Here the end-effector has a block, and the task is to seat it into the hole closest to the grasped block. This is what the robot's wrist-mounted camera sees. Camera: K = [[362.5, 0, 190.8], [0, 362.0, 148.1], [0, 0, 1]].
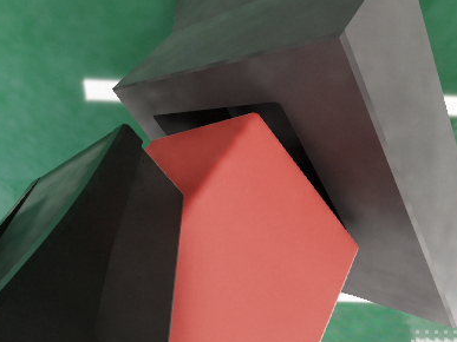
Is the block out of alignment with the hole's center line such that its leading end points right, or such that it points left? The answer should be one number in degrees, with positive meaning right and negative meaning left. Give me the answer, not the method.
-0.6
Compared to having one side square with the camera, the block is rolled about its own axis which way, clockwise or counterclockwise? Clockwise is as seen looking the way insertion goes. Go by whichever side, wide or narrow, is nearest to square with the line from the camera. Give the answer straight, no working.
Clockwise
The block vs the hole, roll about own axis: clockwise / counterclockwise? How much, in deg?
9.1° counterclockwise
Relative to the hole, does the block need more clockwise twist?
Yes.
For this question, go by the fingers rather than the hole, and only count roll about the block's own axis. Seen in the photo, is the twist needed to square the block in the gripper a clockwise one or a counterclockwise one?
It's a clockwise twist.
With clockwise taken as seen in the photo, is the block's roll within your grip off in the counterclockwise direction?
Yes
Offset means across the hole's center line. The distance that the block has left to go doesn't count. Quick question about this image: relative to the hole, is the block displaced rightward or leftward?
It's displaced rightward.
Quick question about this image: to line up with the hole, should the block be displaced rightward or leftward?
It should be displaced leftward.
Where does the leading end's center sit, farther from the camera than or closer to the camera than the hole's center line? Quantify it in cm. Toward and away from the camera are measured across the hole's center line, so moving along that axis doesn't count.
0.17 cm closer
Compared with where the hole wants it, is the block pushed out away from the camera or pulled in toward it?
Pulled in
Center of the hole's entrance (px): [244, 173]
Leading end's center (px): [245, 186]
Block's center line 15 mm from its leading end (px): [208, 243]
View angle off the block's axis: 62.1°
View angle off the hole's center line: 60.2°
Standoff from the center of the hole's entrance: 0.36 cm
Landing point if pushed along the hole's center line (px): [253, 174]
